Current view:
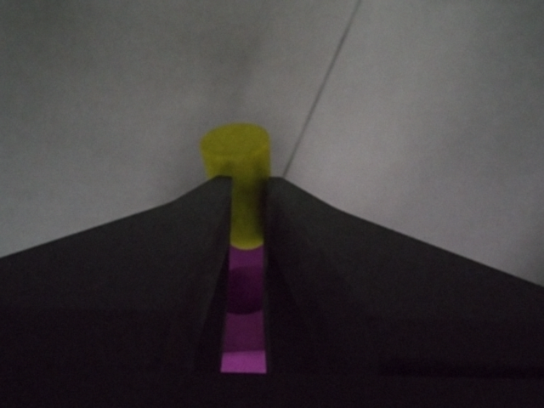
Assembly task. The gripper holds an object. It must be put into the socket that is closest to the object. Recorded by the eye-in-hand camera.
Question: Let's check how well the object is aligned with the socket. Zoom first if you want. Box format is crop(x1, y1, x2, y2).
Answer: crop(150, 50, 460, 360)
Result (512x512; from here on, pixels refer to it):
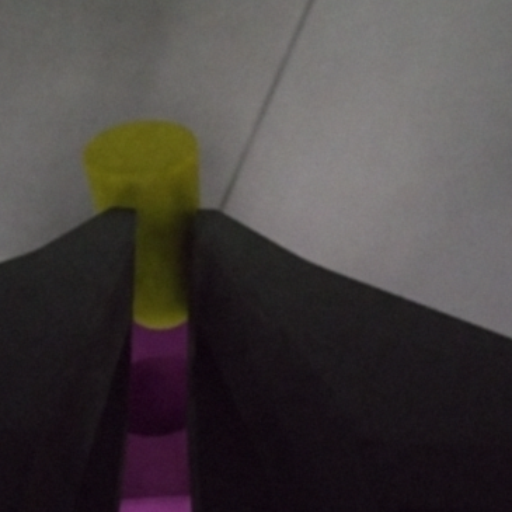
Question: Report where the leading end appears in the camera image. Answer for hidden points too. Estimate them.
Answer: x=164, y=319
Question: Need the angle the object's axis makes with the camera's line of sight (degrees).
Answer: 52
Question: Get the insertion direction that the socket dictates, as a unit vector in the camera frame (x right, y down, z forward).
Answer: [0.10, 0.81, 0.58]
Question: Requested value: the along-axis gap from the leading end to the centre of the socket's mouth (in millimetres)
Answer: 19.9
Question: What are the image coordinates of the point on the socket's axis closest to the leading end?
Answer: x=139, y=284
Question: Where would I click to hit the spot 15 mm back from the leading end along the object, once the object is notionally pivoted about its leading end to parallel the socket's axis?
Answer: x=149, y=219
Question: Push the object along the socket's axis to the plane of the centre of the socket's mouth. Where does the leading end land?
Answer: x=182, y=431
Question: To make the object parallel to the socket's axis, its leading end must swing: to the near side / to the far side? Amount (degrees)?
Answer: 1° to the far side
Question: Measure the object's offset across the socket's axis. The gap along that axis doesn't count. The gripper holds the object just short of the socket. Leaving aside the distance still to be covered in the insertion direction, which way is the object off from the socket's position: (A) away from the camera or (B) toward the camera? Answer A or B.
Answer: B
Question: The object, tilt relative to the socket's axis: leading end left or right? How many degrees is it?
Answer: 1° left
